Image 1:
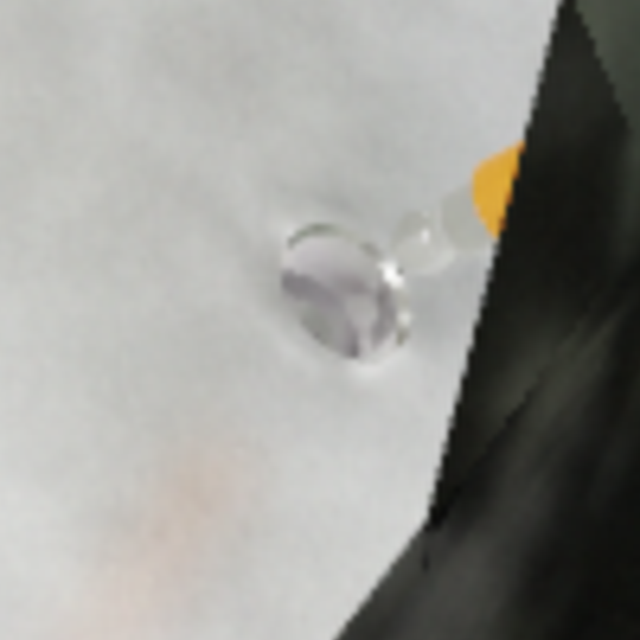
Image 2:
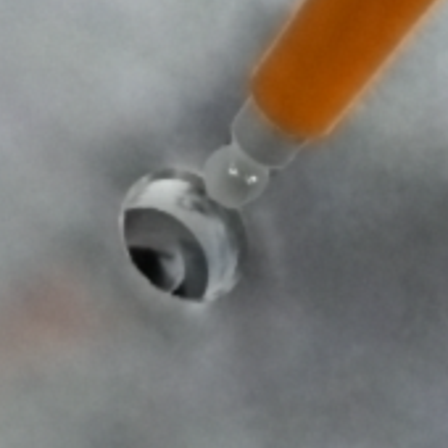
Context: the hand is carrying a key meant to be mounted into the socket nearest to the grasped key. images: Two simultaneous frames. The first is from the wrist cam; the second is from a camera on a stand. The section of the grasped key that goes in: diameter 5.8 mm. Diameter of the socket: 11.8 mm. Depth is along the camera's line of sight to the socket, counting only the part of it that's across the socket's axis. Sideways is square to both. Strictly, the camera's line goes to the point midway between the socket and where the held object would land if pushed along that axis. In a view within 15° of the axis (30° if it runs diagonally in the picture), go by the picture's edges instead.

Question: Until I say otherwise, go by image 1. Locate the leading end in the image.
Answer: (406,250)
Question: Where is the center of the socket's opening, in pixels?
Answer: (346,292)
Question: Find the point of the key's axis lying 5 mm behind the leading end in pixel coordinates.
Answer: (448,229)
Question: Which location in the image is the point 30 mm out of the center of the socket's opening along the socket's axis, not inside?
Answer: (563,99)
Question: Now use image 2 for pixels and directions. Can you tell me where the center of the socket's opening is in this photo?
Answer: (184,235)
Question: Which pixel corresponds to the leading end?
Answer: (224,190)
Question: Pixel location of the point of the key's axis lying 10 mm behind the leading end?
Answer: (282,113)
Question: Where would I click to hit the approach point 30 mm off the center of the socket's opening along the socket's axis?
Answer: (375,60)
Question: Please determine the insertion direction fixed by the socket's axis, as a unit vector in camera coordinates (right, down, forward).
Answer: [-0.39, 0.24, 0.89]
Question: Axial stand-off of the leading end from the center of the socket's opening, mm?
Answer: 7.8 mm
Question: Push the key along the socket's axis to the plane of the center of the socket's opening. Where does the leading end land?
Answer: (183,228)
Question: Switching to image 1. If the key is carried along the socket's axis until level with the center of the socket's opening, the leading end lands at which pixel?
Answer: (352,298)
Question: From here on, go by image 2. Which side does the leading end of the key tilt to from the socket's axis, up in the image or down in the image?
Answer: Down
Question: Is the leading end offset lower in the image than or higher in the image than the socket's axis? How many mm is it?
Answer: 0.6 mm higher
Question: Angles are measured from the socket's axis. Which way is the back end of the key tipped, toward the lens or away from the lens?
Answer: Away from the lens
